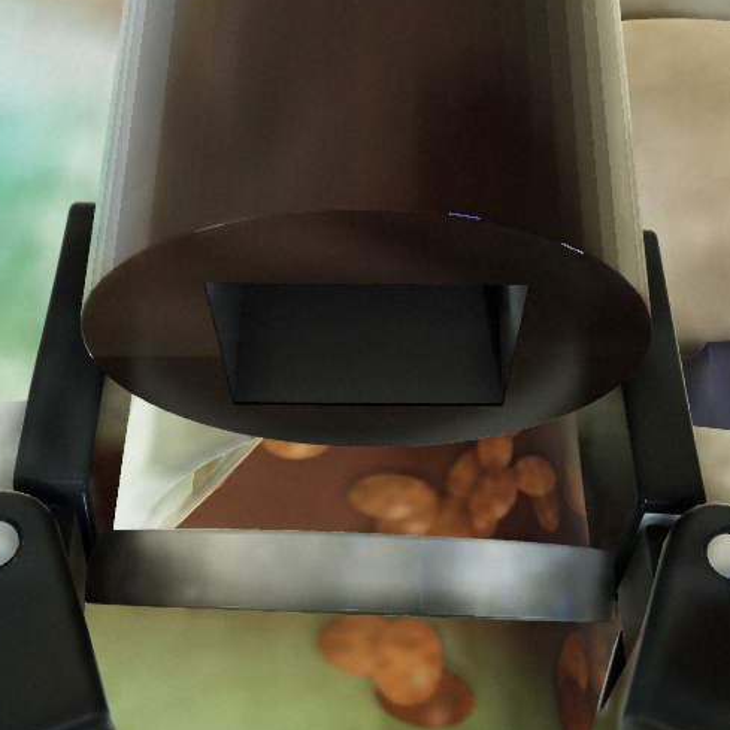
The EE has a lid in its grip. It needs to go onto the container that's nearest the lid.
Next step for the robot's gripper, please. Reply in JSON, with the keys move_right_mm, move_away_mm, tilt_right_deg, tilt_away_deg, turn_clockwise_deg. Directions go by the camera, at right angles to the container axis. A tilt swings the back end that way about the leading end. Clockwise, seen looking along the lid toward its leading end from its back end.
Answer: {"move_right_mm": 1.1, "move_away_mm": -26.5, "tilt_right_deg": 2, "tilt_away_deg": -14, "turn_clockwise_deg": 0}
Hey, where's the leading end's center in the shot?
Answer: [354, 545]
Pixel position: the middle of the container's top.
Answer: [368, 350]
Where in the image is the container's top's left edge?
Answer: [81, 346]
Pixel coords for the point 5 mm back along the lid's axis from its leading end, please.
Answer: [351, 592]
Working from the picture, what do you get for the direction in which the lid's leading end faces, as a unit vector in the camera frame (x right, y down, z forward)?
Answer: [0.03, -0.96, 0.29]
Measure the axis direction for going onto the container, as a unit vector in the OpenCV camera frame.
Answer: [-0.01, -0.86, 0.51]
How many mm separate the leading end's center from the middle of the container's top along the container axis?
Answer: 11.3 mm
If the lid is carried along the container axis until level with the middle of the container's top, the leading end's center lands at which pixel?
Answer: [356, 445]
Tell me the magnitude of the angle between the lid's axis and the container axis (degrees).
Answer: 14
